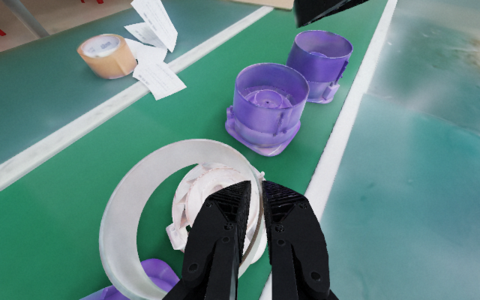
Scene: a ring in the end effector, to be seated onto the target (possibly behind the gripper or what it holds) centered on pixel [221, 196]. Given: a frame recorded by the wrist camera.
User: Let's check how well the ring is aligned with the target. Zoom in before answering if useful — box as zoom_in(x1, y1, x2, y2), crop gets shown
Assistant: zoom_in(100, 110, 290, 300)
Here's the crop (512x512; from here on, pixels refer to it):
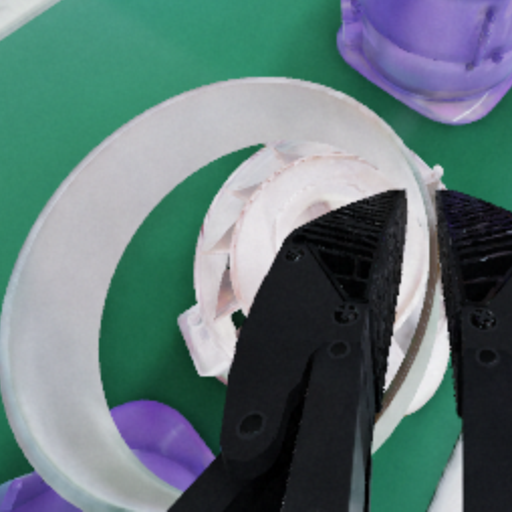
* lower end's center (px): (270, 281)
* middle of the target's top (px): (328, 231)
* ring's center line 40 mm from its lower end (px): (237, 248)
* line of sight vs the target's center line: 16 deg
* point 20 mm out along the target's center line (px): (324, 218)
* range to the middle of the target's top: 19.4 cm
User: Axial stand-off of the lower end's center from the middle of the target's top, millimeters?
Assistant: Hard to tell from this far: probably 0 to 20 mm. A closer look would help.
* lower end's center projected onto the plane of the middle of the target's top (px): (277, 288)
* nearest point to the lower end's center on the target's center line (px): (325, 220)
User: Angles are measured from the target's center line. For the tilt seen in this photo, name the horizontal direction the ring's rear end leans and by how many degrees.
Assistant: Left, 4°
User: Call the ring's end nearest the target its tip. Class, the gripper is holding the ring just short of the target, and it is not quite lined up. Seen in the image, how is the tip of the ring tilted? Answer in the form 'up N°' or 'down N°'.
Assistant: down 4°
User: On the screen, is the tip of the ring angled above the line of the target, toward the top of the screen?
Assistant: No
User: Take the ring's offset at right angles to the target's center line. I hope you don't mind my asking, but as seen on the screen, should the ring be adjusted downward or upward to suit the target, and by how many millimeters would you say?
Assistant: Upward, 23.0 mm
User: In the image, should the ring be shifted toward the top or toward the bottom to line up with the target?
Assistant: Toward the top
